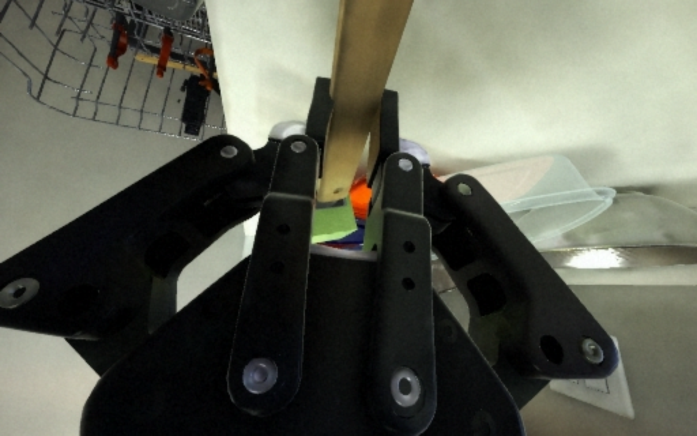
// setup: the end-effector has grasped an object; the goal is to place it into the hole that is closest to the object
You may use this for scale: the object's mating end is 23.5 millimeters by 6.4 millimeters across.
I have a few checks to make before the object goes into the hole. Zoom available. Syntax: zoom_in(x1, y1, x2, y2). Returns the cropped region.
zoom_in(290, 100, 430, 240)
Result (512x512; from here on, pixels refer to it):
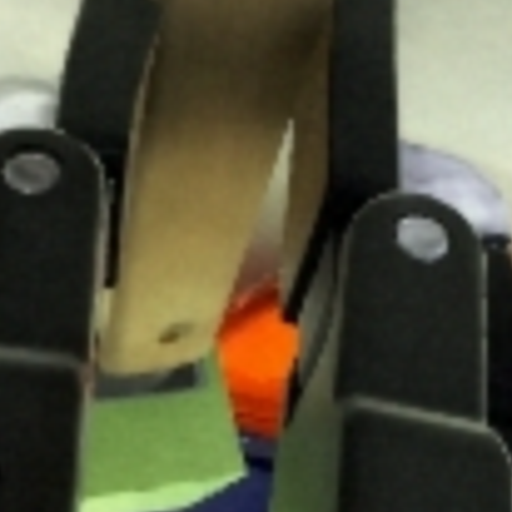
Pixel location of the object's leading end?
[152, 357]
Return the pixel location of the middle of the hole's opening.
[140, 375]
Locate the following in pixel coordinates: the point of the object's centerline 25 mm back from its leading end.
[164, 302]
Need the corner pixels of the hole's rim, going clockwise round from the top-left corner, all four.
[80, 363], [190, 352], [198, 387], [87, 400]
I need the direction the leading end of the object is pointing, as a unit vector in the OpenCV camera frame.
[-0.16, 0.32, 0.93]
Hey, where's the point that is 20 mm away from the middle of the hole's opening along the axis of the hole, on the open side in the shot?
[167, 345]
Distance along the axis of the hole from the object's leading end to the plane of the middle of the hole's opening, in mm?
Can't tell exactly from this far: roughly 1 to 21 mm. A closer look would help.
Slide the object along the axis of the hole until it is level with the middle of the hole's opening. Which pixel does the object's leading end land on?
[139, 371]
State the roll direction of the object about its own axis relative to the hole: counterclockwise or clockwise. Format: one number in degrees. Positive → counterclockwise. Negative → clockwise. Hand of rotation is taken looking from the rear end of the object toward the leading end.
0
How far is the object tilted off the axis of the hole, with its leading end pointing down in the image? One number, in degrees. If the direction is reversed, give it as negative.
4
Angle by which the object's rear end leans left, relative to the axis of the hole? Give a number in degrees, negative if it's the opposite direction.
11
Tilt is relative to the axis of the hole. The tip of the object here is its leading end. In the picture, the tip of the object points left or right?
right
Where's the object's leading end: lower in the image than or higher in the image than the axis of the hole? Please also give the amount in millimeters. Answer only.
1 mm higher
